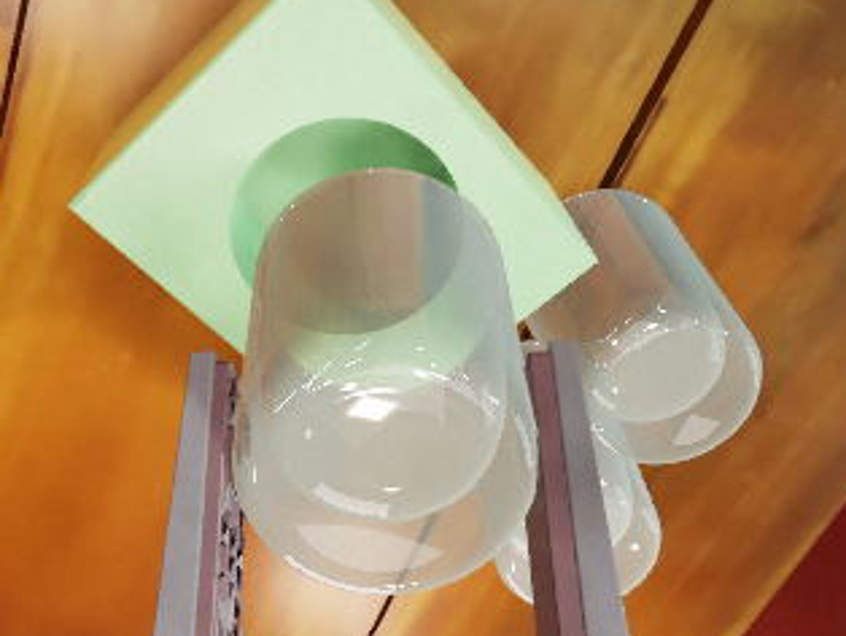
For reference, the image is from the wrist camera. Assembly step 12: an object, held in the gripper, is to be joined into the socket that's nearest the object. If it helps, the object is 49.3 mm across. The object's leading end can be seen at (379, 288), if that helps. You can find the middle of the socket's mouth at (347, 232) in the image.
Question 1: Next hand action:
Swing the object's rear end 3° right and 4° away from the camera, pivoting on its leading end. Shift the object 5.2 mm left and 2.6 mm toward the camera. Then guide it straight in.
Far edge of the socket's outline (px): (361, 334)
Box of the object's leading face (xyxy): [254, 166, 505, 397]
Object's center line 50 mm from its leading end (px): (383, 421)
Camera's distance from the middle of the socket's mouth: 20.2 cm
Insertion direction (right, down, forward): [-0.06, -0.49, 0.87]
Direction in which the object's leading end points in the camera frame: [0.00, -0.44, 0.90]
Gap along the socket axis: 23.2 mm
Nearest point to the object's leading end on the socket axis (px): (352, 280)
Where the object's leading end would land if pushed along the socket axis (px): (372, 240)
